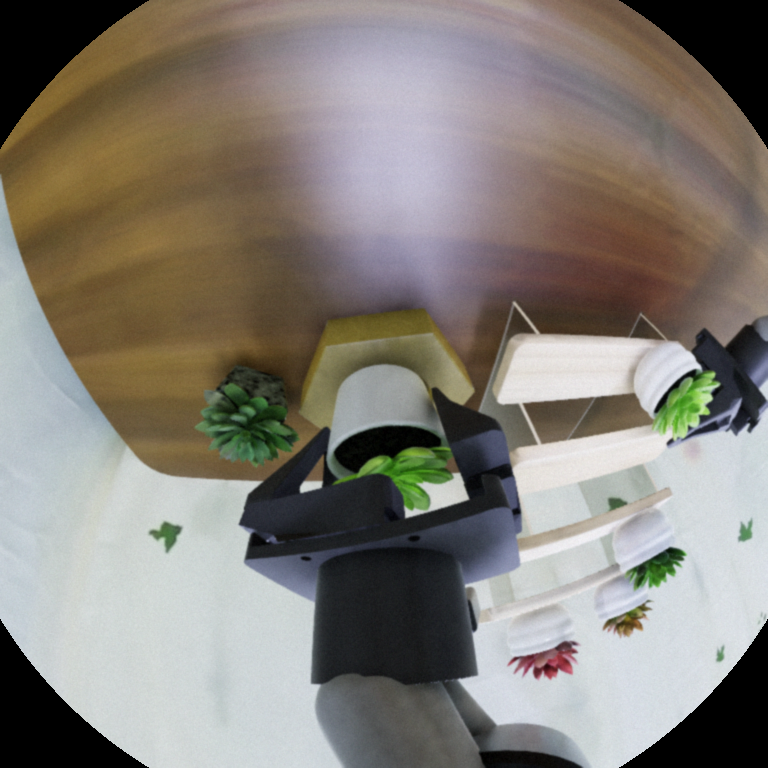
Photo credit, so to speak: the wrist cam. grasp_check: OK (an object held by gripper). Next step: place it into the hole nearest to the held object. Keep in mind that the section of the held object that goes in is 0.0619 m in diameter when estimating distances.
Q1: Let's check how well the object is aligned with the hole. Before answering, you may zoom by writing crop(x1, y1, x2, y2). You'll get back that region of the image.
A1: crop(250, 260, 510, 520)
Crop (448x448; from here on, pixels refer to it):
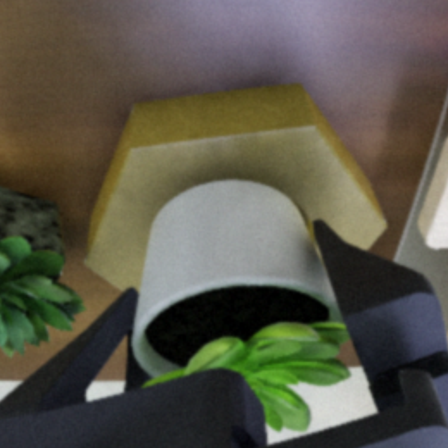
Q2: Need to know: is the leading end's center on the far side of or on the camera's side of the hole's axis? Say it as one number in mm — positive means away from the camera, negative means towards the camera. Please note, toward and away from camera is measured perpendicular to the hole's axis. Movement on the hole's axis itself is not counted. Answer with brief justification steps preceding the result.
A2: Leading end at [227, 235], hole at [236, 247]
Gap along the axis ≈ 10.7 mm
Pushed straight in, it lands at [224, 216]
Its miss has a component of 32.0 px towards the camera
Scale that way ≈ 1.67 px/mm
Offset = 32.0 / 1.67 = 19.2 mm
=> -19.2
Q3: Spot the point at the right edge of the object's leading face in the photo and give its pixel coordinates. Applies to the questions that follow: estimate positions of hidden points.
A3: [301, 226]
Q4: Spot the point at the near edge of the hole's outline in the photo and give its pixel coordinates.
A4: [229, 189]
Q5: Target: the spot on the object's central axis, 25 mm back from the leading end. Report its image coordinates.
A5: [232, 286]
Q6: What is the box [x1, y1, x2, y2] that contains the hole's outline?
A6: [158, 188, 313, 295]
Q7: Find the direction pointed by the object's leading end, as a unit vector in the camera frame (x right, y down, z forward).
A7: [-0.09, -0.69, 0.72]
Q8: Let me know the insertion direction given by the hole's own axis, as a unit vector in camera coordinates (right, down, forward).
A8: [-0.09, -0.69, 0.72]
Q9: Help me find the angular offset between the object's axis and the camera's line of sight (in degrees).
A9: 46
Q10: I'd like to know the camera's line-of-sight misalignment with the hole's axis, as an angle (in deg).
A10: 48
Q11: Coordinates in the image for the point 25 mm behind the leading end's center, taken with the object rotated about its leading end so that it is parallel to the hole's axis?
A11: [232, 286]
